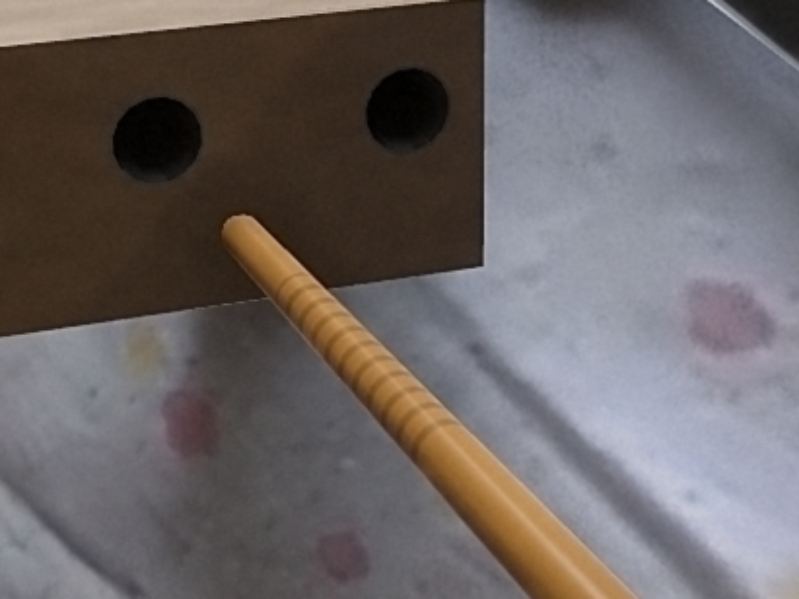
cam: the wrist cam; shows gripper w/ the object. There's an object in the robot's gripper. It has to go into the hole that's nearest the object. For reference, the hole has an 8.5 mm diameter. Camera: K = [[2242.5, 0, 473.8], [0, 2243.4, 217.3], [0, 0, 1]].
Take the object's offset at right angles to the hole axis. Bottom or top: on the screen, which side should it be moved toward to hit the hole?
top
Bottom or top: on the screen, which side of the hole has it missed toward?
bottom
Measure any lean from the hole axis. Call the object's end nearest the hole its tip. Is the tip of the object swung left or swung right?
It's swung left.
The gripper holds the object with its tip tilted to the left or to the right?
The tip is tilted to the left.
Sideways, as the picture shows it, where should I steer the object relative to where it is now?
Further left
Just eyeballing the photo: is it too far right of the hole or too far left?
It's too far right.
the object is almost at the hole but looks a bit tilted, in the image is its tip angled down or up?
its tip is angled up.
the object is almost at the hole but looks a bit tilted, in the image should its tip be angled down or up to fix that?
its tip should be angled down.
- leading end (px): (234, 227)
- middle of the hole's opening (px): (157, 140)
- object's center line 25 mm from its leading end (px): (350, 351)
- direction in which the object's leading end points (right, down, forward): [-0.46, -0.40, 0.80]
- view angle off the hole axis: 23°
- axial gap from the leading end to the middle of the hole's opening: 14.3 mm
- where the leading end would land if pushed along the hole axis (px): (194, 174)
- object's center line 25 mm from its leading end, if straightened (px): (317, 336)
